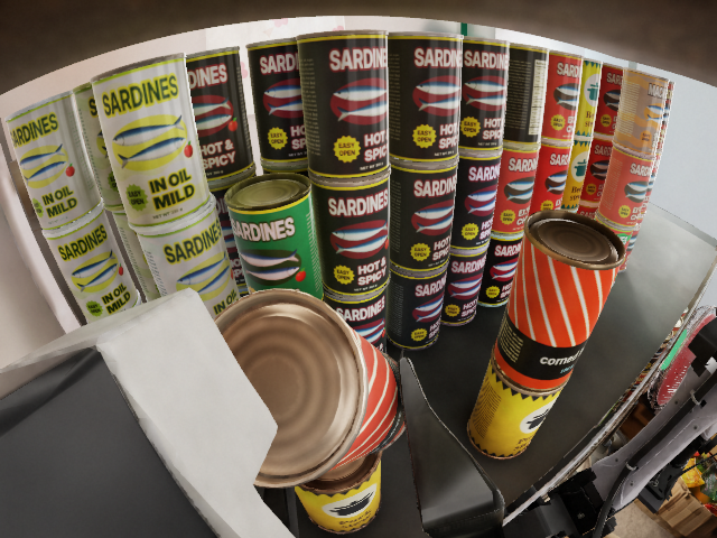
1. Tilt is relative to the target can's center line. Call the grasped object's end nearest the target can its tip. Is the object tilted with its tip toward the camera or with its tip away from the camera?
It's tilted 29.6° with its tip away from the camera.

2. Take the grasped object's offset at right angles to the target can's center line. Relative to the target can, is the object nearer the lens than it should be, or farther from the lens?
Farther

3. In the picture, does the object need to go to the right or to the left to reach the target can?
It needs to go to the left.

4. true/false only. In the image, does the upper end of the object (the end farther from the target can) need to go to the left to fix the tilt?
false
